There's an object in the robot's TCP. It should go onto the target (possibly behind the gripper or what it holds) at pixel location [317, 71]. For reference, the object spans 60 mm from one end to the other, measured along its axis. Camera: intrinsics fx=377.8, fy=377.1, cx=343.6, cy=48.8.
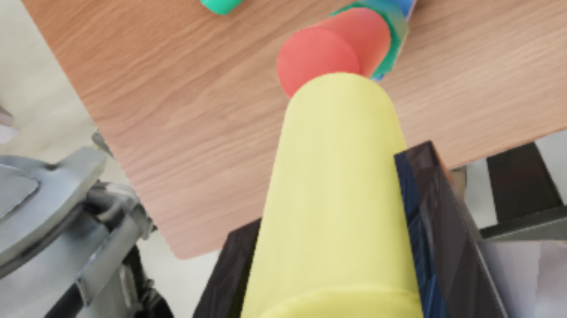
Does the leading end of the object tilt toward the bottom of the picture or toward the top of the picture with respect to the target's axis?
up
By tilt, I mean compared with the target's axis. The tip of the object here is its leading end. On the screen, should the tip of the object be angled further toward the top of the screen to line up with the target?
No
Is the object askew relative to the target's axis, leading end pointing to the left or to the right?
left
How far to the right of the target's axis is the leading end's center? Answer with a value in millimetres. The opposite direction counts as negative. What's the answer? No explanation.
14.7
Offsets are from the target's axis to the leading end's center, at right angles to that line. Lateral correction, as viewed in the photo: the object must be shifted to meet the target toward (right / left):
Left
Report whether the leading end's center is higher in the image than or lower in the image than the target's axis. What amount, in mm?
lower, 6.9 mm
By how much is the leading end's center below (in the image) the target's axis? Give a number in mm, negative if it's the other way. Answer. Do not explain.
6.9
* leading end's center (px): x=340, y=122
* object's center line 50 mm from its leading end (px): x=350, y=299
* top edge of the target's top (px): x=316, y=27
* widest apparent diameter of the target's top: 90 px
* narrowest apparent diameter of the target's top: 81 px
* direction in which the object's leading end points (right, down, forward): [-0.04, -0.33, 0.94]
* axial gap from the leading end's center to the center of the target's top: 22.0 mm
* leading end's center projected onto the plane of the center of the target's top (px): x=360, y=95
